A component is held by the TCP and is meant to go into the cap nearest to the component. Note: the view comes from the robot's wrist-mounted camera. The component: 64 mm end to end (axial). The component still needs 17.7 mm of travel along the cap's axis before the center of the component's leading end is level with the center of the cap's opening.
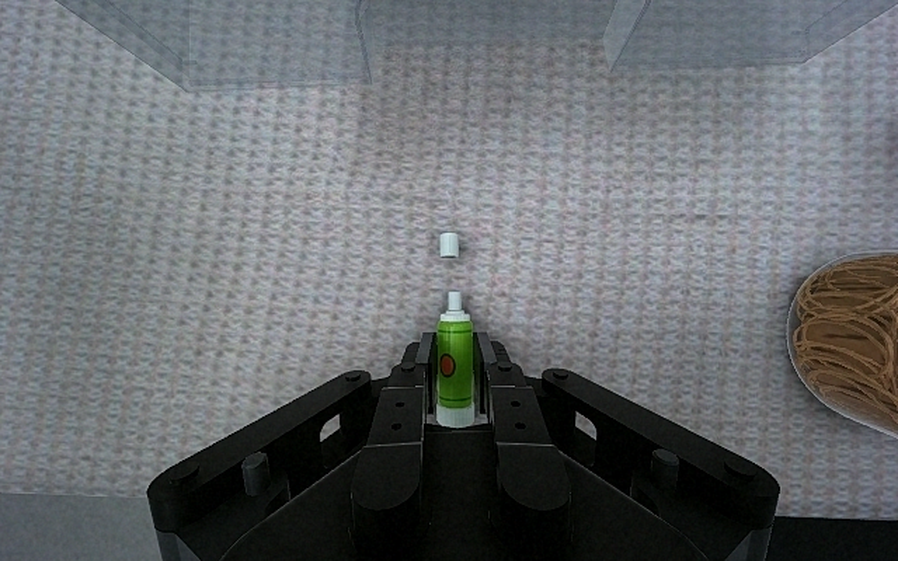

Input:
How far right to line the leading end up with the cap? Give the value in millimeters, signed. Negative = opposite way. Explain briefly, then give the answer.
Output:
Leading end at (454, 292), cap at (449, 256)
Gap along the axis ≈ 17.7 mm
Pushed straight in, it lands at (454, 257)
Its miss has a component of 5.1 px right
Scale that way ≈ 1.98 px/mm
Offset = 5.1 / 1.98 = 2.6 mm
Final answer: -2.6
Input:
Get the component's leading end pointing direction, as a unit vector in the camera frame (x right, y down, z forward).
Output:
[-0.01, -1.00, 0.04]
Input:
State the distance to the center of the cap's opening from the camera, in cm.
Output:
15.8 cm
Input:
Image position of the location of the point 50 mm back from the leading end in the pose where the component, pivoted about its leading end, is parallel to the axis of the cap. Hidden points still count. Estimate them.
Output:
(455, 392)
